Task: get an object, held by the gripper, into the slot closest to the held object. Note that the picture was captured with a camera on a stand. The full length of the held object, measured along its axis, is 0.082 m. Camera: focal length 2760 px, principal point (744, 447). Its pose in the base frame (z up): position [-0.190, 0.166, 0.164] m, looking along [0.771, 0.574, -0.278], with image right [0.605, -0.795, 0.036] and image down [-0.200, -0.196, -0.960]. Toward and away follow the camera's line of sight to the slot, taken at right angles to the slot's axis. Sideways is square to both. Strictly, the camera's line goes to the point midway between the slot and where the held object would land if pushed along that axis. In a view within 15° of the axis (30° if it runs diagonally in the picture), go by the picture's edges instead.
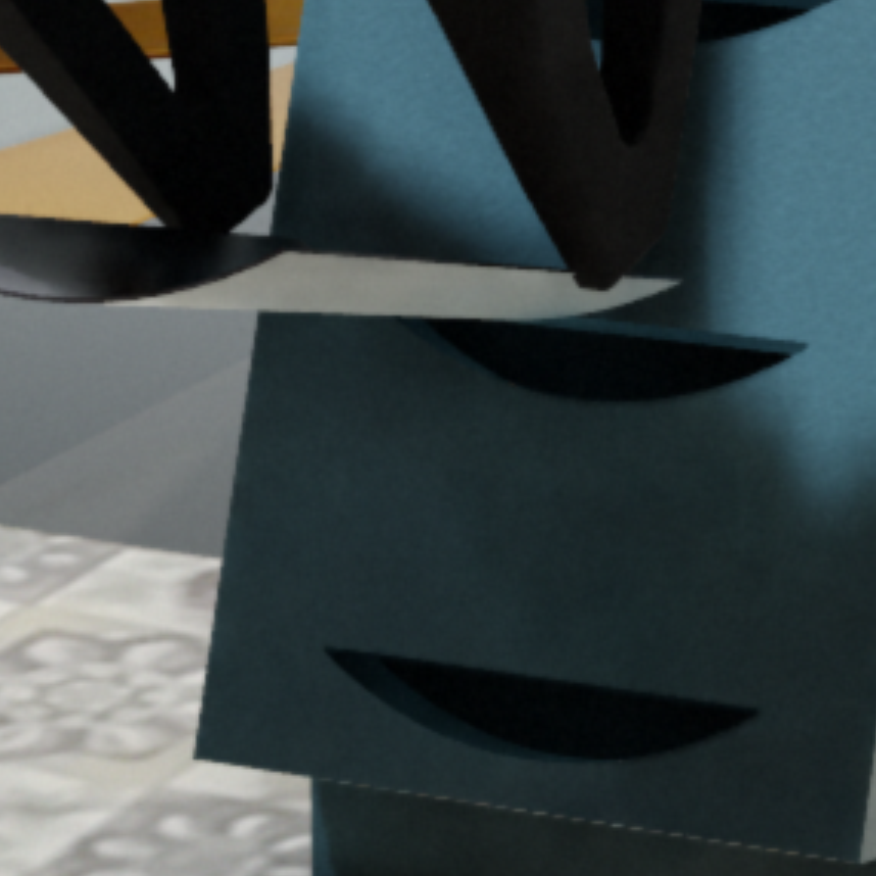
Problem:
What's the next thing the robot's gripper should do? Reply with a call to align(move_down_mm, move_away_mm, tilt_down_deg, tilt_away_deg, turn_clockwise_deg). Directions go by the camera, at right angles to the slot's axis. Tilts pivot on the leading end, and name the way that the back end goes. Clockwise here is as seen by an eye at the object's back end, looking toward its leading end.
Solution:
align(3.0, -12.8, -10, -7, 0)
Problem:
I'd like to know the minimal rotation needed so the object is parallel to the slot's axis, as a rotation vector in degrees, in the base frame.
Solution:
[0, 8, 9]
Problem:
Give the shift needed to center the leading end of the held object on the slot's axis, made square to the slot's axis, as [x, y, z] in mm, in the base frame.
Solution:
[2.3, -11.3, -6.2]
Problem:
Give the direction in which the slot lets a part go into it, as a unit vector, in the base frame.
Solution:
[0.87, 0.36, -0.34]
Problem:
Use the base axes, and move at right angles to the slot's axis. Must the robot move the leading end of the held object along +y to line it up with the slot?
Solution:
no
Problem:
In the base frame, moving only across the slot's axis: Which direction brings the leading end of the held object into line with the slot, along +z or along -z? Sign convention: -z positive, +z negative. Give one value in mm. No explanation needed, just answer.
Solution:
6.2
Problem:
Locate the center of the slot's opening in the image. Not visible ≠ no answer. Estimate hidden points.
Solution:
(581, 358)
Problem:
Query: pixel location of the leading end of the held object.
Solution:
(481, 287)
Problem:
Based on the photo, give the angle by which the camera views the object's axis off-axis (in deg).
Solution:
28
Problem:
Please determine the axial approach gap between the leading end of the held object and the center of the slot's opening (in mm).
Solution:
5.6
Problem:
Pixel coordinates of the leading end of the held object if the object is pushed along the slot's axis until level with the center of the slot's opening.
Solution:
(496, 294)
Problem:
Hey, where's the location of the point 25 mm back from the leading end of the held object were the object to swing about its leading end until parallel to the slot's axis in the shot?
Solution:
(407, 254)
